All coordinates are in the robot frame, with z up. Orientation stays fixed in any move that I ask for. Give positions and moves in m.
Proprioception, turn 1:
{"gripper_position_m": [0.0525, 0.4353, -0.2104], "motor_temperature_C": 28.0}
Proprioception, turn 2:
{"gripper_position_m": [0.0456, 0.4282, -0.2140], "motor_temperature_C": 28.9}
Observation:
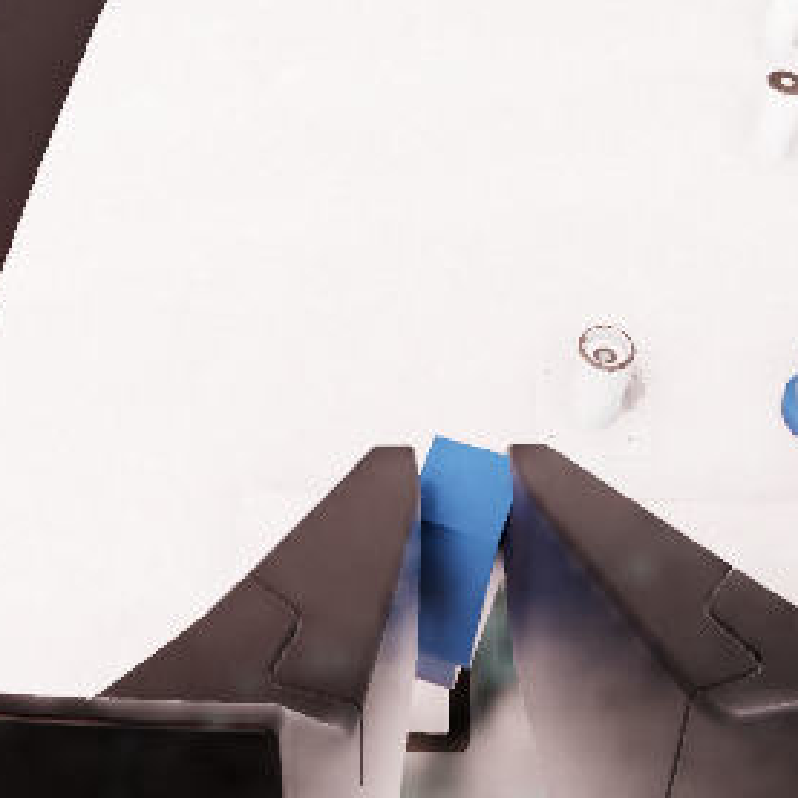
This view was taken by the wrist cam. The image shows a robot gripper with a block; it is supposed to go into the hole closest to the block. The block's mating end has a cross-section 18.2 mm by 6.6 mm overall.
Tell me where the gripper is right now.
[0.0456, 0.4282, -0.2140]
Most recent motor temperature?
28.9 C
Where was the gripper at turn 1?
[0.0525, 0.4353, -0.2104]
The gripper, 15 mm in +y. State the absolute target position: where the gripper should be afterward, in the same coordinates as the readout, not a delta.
[0.0456, 0.4432, -0.2140]
